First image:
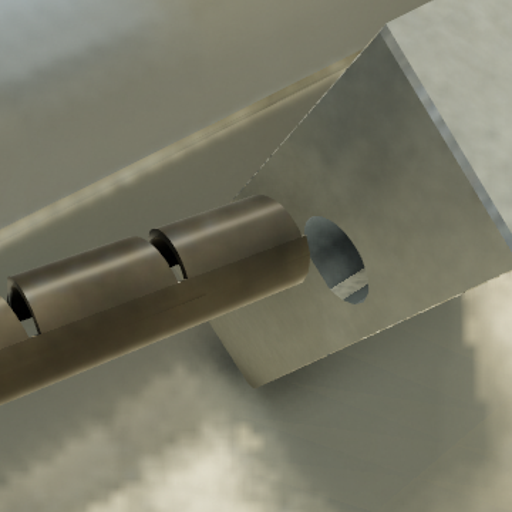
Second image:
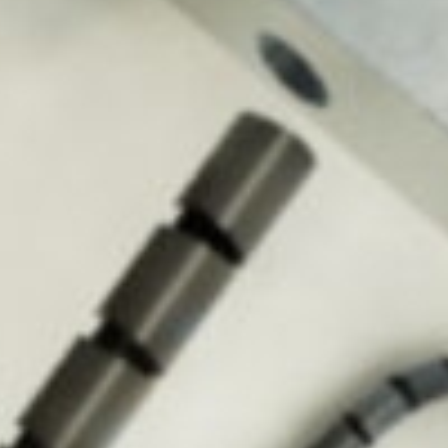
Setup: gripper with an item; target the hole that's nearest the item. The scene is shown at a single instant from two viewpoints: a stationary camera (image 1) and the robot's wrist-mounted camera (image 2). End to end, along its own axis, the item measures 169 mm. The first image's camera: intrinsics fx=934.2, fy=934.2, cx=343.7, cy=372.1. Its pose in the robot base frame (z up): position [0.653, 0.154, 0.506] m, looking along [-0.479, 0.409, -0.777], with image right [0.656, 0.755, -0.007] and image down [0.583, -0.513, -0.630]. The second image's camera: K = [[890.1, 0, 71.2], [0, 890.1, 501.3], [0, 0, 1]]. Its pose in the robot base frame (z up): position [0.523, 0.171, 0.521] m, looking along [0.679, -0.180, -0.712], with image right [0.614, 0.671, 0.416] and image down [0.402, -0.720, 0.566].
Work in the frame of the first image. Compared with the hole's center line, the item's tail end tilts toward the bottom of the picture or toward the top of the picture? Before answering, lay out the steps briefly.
Leading end at (280, 239)
20 mm back along its center line: (120, 298)
If it were straight, that would be at (126, 328)
The difference has a component of 28.3 px toward the top of the picture
At about 10.12 px/mm, that's 28.3 / 10.12 = 2.8 mm
Its tail end leans asin(2.8 / 20) = 8° that way, so its leading end points toward the bottom of the picture
So: up

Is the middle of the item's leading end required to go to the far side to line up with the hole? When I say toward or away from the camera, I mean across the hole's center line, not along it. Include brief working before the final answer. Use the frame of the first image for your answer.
The first image: leading end at (280, 239), hole at (335, 261)
The second image: leading end at (282, 133), hole at (291, 70)
Let g be the gap along the axis, d the offset away from the first image's camera, and s the offset downward in the first image
s ≈ -5.4 mm
In the first image it looks 4.0 mm out along the axis: 0.89 g + 0.46 d + 0.01 s = 4.0
In the second image it looks 3.9 mm across the axis (right is positive): -0.97 d + 0.25 s = 3.9
Solving: g = 7.4 mm, d = -5.4 mm
So: yes

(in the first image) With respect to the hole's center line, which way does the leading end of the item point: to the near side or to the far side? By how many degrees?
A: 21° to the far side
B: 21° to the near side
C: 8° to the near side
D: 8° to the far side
D

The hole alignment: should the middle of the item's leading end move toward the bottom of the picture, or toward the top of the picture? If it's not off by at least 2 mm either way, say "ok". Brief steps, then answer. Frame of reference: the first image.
Leading end at (280, 239), hole at (335, 261)
Gap along the axis ≈ 7.3 mm
Pushed straight in, it lands at (331, 209)
Its miss has a component of 46.5 px toward the top of the picture
Scale that way ≈ 8.65 px/mm
Offset = 46.5 / 8.65 = 5.4 mm
So: down
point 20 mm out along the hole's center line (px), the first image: (199, 344)
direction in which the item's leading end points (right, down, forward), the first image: [0.75, -0.37, 0.54]
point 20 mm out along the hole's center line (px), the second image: (175, 202)
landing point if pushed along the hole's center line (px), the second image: (328, 81)

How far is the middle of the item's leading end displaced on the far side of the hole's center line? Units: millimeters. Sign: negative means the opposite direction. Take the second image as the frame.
-6.5

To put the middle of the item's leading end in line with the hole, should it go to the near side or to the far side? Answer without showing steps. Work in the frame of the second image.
far side
